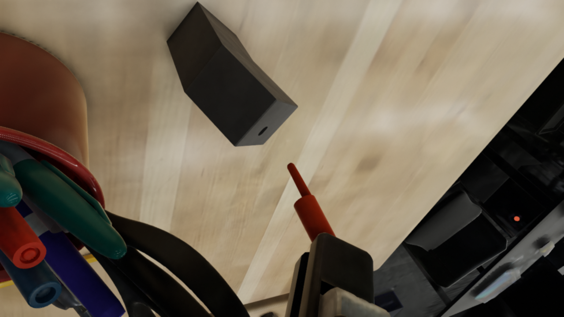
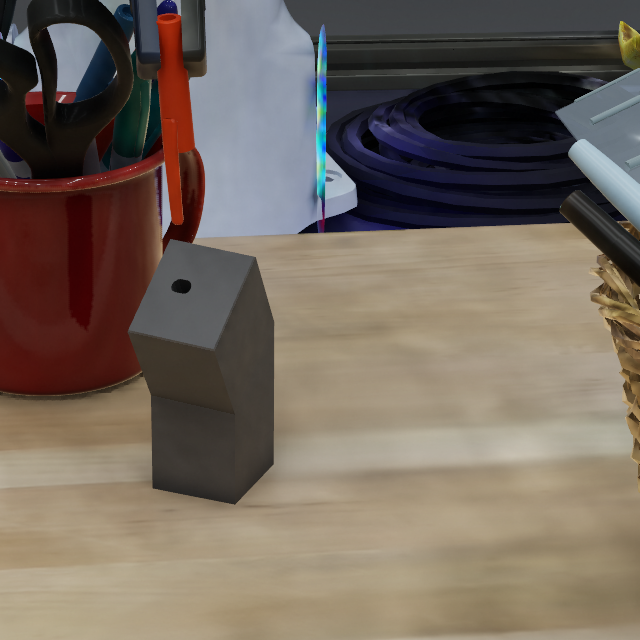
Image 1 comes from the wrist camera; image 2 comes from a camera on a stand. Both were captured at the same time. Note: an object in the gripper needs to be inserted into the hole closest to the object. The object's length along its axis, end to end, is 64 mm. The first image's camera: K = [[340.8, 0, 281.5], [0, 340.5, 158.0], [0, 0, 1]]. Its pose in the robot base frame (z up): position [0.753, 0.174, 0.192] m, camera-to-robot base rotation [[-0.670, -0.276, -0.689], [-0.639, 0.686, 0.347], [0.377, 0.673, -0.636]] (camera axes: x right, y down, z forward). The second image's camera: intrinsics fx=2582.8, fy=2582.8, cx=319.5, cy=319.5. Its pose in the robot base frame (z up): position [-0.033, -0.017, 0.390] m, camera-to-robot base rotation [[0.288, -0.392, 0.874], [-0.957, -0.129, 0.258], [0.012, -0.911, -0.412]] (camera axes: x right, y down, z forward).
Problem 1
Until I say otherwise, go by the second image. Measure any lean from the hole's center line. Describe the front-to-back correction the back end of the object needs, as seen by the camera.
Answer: Leaning toward the camera

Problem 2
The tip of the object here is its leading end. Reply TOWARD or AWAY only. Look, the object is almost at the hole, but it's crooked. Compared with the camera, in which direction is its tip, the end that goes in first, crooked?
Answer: TOWARD

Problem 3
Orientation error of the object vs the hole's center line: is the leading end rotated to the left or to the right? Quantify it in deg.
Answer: Left, 12°

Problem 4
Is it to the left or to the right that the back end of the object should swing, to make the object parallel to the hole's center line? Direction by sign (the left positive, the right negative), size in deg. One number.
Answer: 12

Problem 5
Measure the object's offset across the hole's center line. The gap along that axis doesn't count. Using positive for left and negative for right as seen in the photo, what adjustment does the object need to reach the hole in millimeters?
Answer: +4.8 mm

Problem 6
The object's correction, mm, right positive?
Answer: -4.8 mm

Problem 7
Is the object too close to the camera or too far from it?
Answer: Too far

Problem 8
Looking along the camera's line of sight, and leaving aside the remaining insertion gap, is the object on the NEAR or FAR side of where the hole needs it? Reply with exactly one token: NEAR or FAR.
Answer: FAR
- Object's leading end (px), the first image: (289, 164)
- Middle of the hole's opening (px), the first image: (262, 131)
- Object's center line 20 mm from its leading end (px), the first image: (308, 198)
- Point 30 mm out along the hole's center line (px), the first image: (305, 175)
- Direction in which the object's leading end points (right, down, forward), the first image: [-0.38, -0.72, 0.58]
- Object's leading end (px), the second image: (177, 224)
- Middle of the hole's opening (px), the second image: (181, 286)
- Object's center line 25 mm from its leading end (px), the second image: (171, 147)
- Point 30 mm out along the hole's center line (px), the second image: (162, 228)
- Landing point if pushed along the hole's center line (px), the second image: (191, 266)
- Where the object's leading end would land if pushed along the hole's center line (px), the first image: (257, 130)
